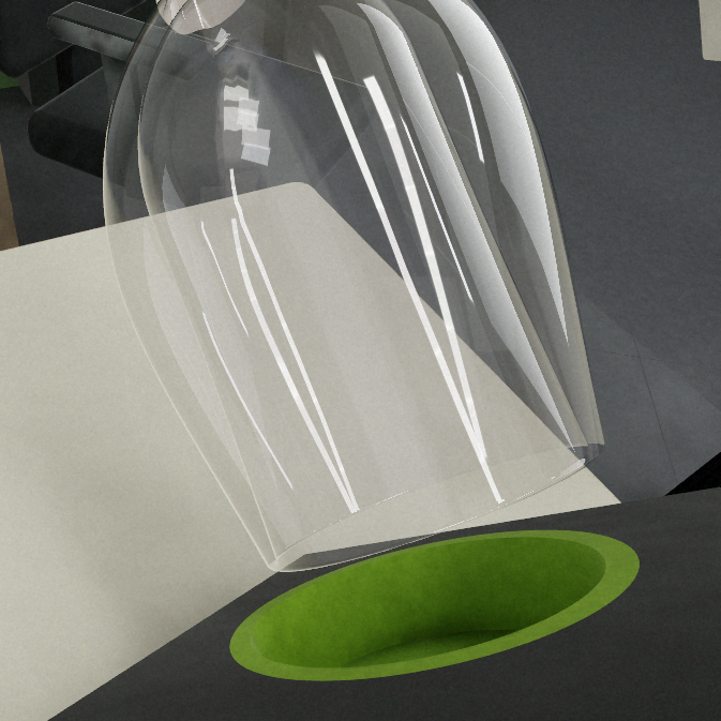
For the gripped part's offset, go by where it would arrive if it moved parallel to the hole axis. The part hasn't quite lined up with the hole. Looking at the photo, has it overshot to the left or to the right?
It has overshot to the right.
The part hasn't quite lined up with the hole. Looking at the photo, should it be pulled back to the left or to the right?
It should be pulled back to the left.
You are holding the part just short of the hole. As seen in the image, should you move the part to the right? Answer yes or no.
No
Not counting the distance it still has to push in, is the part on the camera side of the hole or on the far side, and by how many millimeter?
On the camera side, 5.5 mm.
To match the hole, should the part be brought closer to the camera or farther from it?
Farther
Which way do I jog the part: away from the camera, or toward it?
away
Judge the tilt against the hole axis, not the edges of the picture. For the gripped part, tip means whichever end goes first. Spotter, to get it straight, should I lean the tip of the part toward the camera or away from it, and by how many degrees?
Away from the camera, 2.1°
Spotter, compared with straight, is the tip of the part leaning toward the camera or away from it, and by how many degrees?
Toward the camera, 2.1°
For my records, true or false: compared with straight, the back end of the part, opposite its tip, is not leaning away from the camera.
False
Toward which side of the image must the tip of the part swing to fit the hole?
Left
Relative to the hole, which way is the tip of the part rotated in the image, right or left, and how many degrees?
Right, 5.2 degrees
